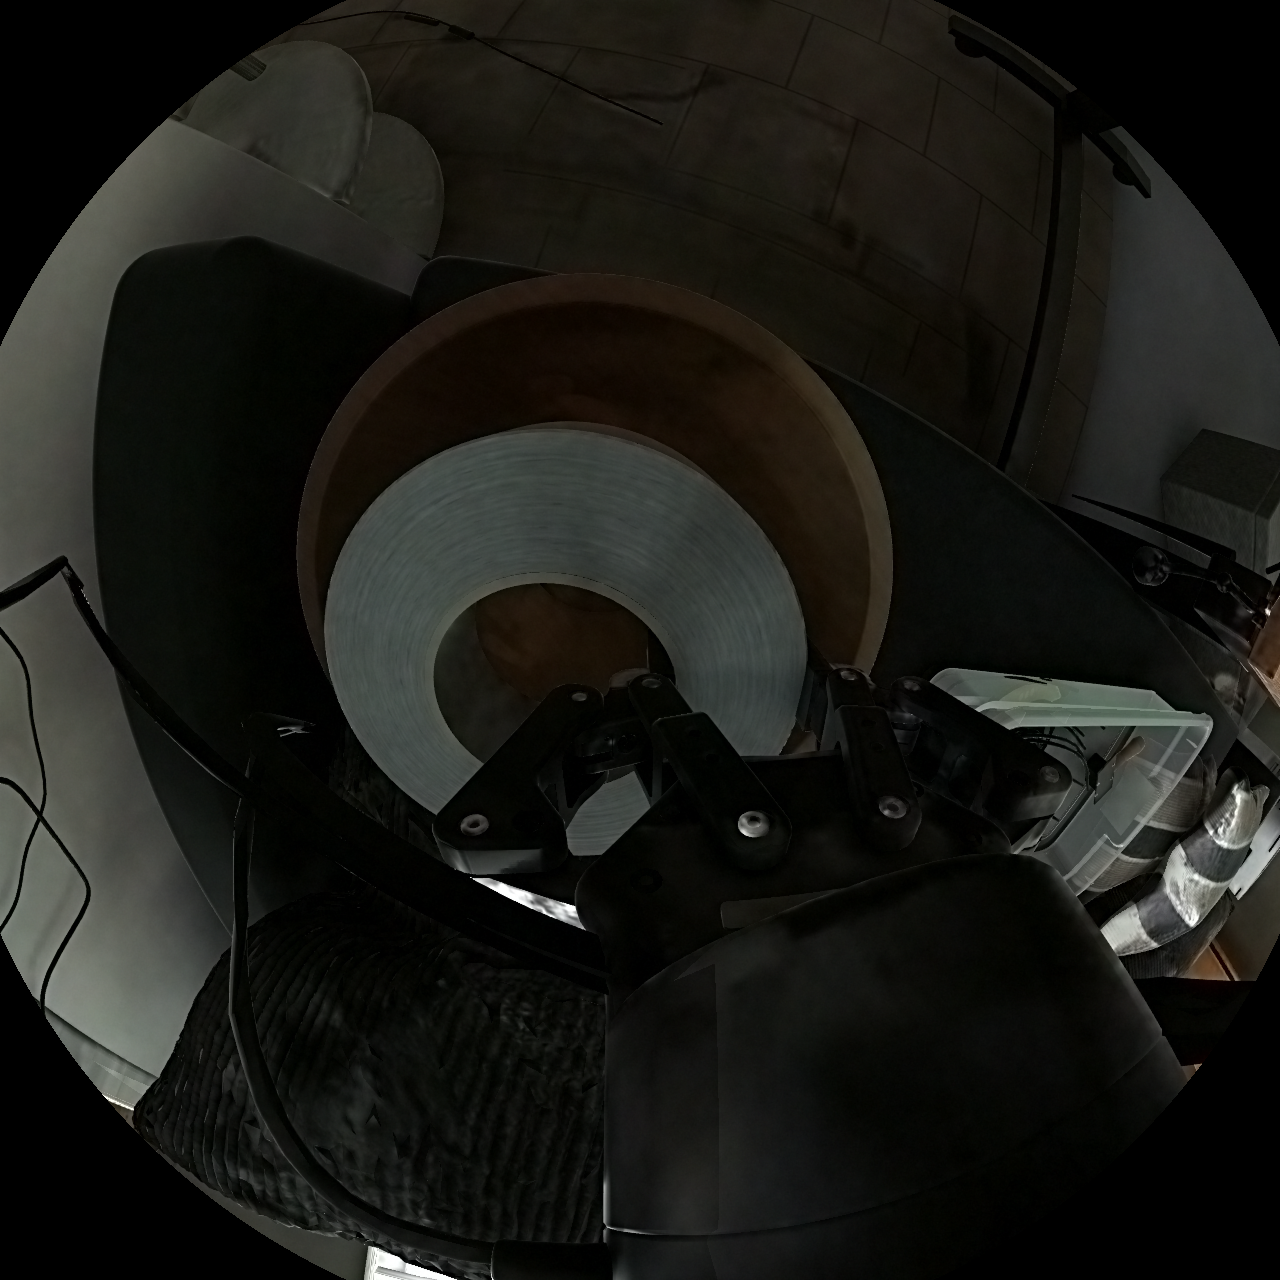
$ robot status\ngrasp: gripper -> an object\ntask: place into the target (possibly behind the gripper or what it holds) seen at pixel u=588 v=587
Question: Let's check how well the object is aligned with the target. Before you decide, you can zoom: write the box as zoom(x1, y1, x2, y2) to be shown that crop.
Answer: zoom(160, 150, 930, 920)
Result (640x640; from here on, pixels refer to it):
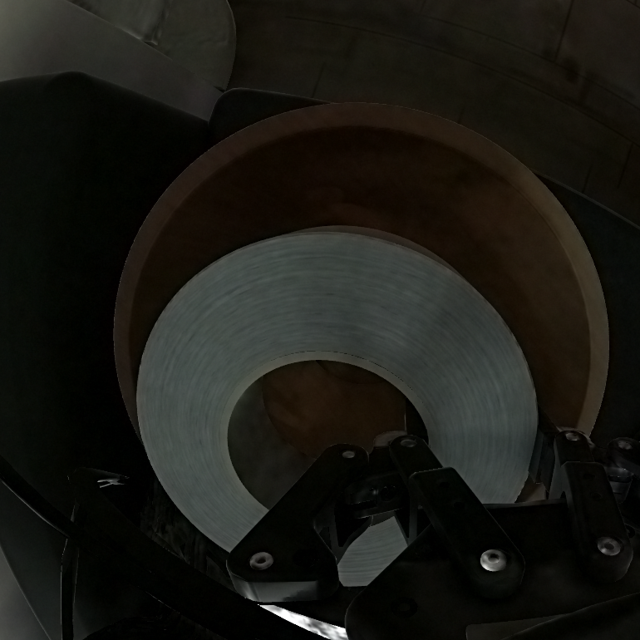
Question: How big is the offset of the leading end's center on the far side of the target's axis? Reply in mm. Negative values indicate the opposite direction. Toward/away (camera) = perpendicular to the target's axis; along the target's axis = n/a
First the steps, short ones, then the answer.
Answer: Leading end at [340, 397], target at [355, 363]
Gap along the axis ≈ 80.5 mm
Pushed straight in, it lands at [354, 345]
Its miss has a component of 16.9 px closer to the camera
Scale that way ≈ 1.44 px/mm
Offset = 16.9 / 1.44 = 11.7 mm
Answer: -11.7
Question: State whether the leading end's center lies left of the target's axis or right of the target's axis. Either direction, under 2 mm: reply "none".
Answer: left
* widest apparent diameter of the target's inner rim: 365 px
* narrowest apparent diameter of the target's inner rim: 343 px
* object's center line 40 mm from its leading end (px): [328, 445]
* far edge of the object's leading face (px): [313, 515]
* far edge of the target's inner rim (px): [320, 507]
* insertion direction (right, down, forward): [-0.02, -0.44, 0.90]
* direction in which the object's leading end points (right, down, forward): [-0.02, -0.47, 0.88]
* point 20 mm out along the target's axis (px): [353, 374]
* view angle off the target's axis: 20°
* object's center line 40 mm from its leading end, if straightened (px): [328, 442]
